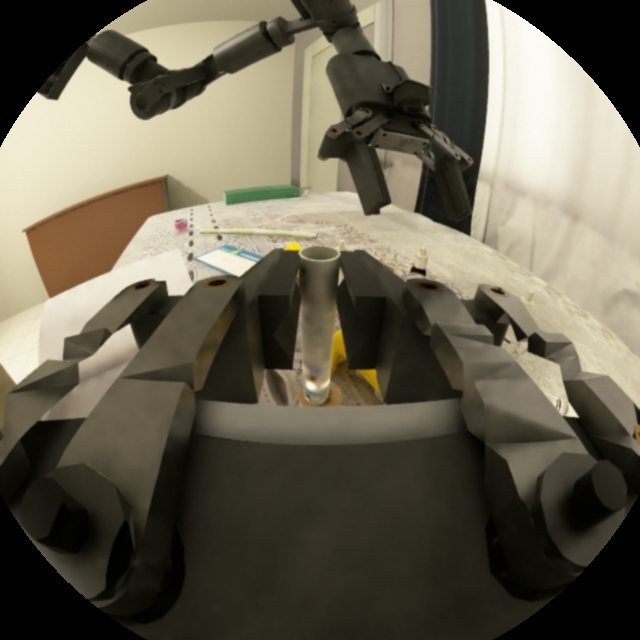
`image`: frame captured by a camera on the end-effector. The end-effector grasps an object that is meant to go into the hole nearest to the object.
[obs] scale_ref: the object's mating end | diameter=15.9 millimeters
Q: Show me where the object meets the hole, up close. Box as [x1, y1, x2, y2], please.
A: [260, 320, 380, 440]
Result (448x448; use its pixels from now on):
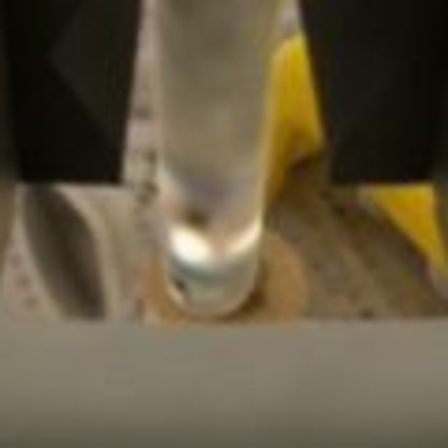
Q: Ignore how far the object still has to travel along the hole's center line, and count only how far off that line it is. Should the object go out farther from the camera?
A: Yes
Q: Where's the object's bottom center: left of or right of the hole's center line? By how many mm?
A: Left, 3 mm
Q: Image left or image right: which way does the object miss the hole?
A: Image left
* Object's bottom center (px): (209, 288)
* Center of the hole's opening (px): (225, 280)
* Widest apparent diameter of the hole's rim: 96 px
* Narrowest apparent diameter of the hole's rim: 76 px
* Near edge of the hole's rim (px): (223, 319)
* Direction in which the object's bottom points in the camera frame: [-0.03, 0.79, 0.61]
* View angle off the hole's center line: 36 deg
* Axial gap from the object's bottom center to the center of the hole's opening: 2 mm
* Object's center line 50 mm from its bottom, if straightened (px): (219, 79)
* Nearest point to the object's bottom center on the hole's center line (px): (226, 273)
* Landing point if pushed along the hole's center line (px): (208, 295)
